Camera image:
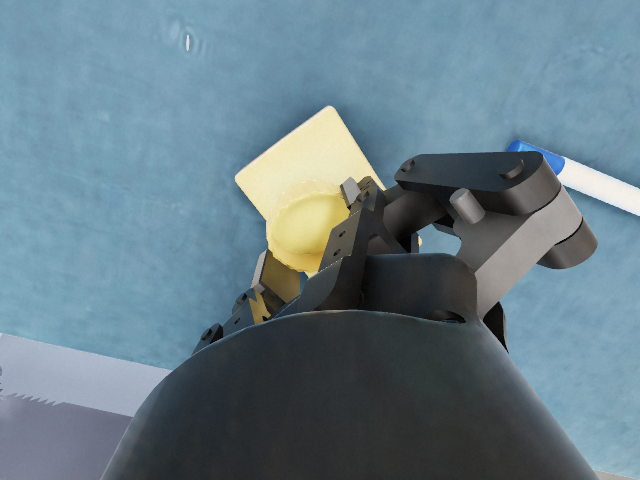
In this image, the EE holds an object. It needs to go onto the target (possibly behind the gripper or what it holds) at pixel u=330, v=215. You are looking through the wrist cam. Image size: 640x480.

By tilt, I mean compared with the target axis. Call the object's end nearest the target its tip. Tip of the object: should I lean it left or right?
Right.
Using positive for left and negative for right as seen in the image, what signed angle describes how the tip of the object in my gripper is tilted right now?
10°
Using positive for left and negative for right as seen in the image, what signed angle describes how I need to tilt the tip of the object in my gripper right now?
-10°
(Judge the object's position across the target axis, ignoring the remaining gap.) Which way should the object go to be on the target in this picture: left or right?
right
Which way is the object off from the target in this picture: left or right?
left
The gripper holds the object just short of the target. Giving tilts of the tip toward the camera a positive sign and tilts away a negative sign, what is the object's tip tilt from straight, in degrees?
+16°
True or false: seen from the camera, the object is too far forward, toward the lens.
True
